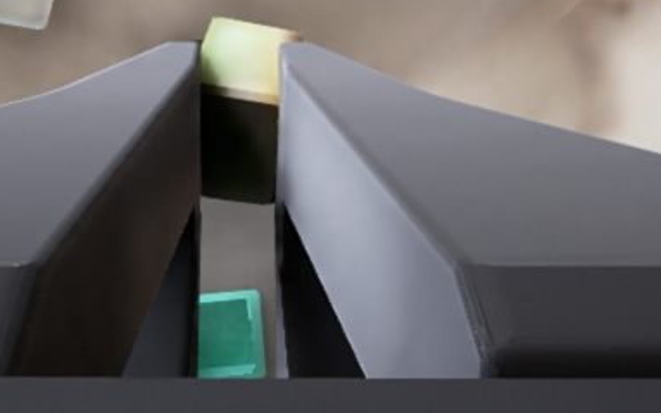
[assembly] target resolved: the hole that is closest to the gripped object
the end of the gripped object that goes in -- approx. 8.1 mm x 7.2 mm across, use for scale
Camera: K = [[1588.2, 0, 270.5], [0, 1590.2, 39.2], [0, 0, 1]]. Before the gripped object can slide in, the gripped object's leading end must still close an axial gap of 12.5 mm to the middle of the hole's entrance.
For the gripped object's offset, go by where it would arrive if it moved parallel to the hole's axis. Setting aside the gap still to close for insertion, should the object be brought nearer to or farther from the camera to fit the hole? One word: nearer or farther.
nearer
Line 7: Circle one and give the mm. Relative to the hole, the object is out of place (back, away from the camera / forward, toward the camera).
Back, away from the camera, 6 mm
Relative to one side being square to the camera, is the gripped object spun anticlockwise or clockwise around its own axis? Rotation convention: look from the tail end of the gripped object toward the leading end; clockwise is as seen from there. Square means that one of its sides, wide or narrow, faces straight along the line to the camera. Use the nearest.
Clockwise
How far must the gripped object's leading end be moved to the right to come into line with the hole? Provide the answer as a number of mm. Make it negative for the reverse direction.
-5
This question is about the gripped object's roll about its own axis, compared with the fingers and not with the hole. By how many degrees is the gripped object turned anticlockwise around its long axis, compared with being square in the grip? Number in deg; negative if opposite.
-12
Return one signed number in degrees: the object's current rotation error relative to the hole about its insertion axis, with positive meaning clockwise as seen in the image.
15
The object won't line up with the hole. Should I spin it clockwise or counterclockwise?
Spin it 15° counterclockwise.
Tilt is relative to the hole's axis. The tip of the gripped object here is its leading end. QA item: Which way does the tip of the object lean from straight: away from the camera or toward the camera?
The tip leans 11° away from the camera.
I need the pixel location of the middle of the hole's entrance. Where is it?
[203, 339]
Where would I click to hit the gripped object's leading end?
[245, 167]
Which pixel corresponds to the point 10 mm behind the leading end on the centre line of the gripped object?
[246, 80]
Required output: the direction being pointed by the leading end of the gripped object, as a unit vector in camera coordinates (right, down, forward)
[-0.02, 0.71, 0.70]
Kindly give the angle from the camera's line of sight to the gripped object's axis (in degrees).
41°
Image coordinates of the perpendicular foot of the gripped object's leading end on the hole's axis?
[185, 221]
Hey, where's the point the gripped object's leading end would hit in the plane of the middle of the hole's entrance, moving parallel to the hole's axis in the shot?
[259, 284]
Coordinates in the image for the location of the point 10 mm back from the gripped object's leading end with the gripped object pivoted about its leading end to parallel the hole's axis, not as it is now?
[232, 65]
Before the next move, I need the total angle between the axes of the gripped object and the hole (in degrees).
12°
